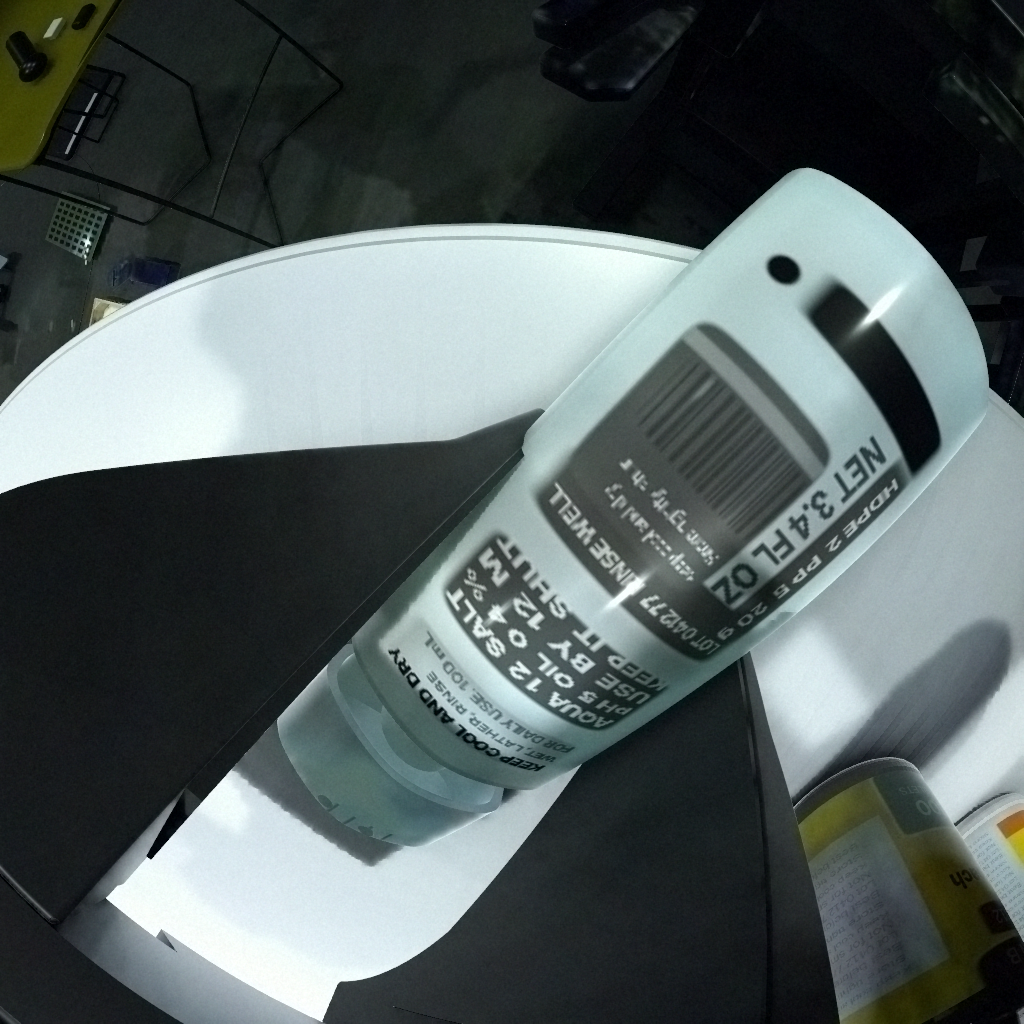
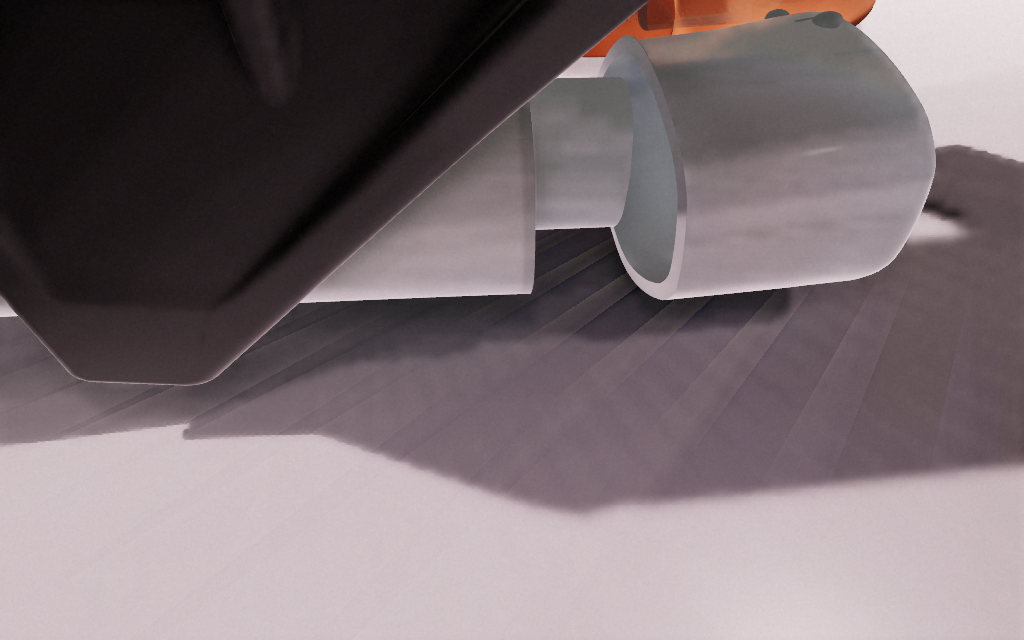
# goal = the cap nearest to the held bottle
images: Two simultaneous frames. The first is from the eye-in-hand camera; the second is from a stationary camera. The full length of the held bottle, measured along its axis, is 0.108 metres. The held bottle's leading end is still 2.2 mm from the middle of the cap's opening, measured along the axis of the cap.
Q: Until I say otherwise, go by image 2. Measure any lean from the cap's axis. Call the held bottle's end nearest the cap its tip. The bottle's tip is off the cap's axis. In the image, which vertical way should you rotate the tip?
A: Up

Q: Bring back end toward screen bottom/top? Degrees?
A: Toward screen bottom, 5°

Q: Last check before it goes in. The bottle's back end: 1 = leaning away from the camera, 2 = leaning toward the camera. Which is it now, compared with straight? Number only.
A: 2

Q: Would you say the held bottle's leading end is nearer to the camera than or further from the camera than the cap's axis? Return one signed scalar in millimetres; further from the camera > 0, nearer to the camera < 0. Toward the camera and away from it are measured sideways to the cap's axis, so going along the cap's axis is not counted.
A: -2

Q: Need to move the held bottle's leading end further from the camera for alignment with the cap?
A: yes

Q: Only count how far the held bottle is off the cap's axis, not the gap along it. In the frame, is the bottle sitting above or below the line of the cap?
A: Above

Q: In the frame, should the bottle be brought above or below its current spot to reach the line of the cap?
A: Below
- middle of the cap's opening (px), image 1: (420, 731)
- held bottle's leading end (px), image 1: (420, 729)
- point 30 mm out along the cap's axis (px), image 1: (528, 648)
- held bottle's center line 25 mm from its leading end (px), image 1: (504, 665)
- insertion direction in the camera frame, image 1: [-0.69, 0.67, 0.27]
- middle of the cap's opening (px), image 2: (627, 167)
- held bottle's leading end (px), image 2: (613, 155)
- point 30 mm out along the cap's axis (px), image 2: (408, 195)
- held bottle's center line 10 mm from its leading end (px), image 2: (536, 158)
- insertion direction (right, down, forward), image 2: [0.99, -0.12, -0.04]
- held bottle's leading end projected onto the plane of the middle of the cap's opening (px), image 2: (630, 153)
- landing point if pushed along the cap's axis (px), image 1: (413, 734)

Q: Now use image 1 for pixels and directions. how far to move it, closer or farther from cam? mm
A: farther, 2 mm

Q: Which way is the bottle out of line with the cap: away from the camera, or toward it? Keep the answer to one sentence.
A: It is out of line toward the camera.
